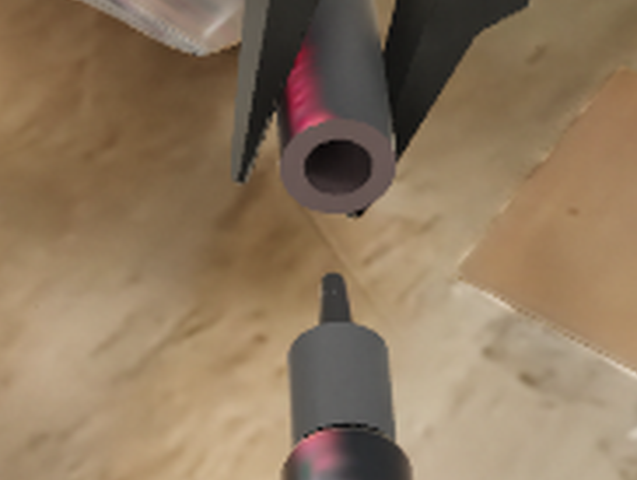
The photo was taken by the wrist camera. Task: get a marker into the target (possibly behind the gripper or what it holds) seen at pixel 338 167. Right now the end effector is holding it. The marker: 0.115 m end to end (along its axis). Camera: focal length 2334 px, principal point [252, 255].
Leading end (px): [332, 279]
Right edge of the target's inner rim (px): [373, 163]
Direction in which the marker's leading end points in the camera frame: [-0.02, -0.71, 0.71]
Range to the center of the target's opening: 30.5 cm
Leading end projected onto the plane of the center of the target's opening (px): [318, 124]
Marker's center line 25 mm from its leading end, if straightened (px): [345, 422]

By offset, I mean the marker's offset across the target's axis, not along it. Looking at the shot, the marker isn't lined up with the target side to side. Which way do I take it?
Right

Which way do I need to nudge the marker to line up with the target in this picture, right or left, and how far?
Right, 2.0 mm

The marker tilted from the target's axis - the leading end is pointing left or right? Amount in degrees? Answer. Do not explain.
Right, 1°

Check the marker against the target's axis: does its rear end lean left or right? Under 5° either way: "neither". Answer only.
neither

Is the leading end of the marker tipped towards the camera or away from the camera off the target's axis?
Towards

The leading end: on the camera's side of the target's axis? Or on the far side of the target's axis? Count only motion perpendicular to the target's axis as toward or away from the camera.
Camera's side
